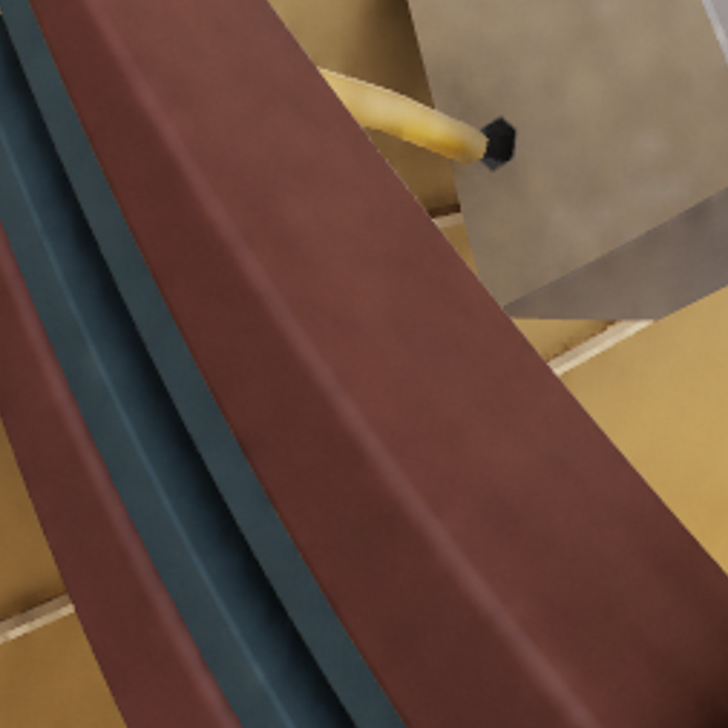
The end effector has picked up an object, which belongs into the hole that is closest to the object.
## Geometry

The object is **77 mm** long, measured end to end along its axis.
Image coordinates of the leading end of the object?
[473, 147]
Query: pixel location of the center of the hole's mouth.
[496, 143]
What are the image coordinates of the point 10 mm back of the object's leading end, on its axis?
[411, 122]
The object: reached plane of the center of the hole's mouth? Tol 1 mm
yes
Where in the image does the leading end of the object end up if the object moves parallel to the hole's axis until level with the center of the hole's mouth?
[475, 147]
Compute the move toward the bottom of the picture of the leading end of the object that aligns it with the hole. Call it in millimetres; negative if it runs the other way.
-0.8
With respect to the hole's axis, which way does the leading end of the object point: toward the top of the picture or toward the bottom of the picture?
down
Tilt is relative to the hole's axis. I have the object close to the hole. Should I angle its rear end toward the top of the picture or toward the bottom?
Bottom
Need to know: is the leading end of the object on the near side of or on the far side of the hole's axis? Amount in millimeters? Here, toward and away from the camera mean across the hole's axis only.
2.7 mm to the far side
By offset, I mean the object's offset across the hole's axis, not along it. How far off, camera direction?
2.7 mm too far from the camera.
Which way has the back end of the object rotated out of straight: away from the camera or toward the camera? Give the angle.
Toward the camera, 5°
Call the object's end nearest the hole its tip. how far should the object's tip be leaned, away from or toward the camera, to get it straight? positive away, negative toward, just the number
-5°
